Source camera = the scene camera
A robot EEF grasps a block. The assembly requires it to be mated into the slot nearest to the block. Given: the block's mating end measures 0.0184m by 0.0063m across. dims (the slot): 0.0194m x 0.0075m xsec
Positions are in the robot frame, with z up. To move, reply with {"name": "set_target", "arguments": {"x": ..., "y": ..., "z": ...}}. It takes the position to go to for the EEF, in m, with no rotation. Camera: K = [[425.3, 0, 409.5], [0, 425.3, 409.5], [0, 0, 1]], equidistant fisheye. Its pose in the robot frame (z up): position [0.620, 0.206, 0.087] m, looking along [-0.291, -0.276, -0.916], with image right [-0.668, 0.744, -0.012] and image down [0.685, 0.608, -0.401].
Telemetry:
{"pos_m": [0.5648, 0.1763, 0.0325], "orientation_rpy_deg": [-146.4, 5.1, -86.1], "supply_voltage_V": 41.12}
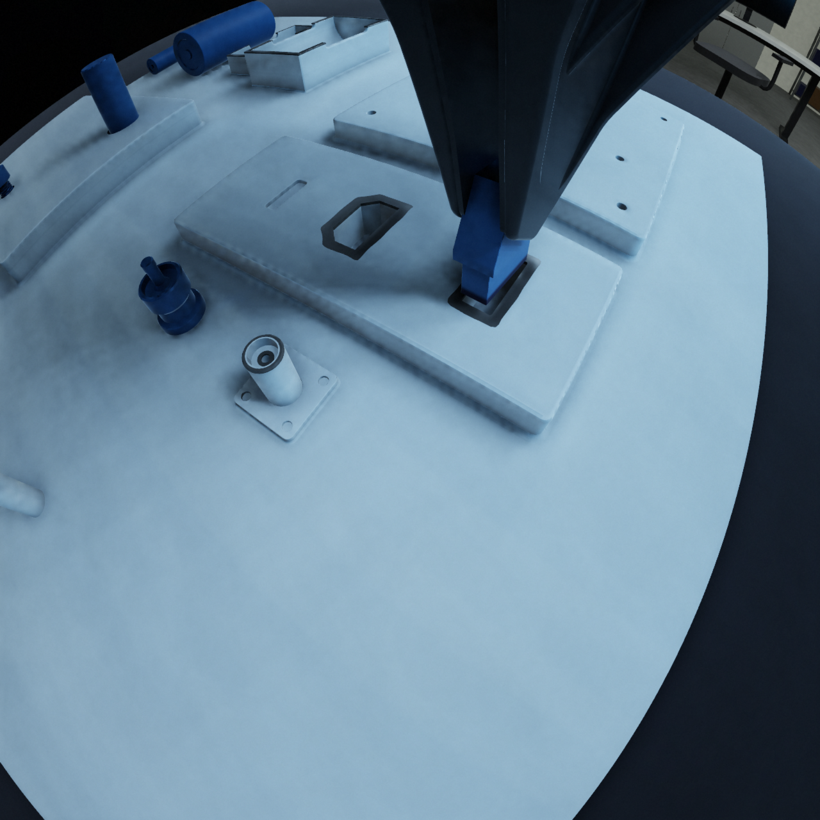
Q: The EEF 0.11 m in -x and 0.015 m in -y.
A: {"name": "set_target", "arguments": {"x": 0.4548, "y": 0.1613, "z": 0.0325}}
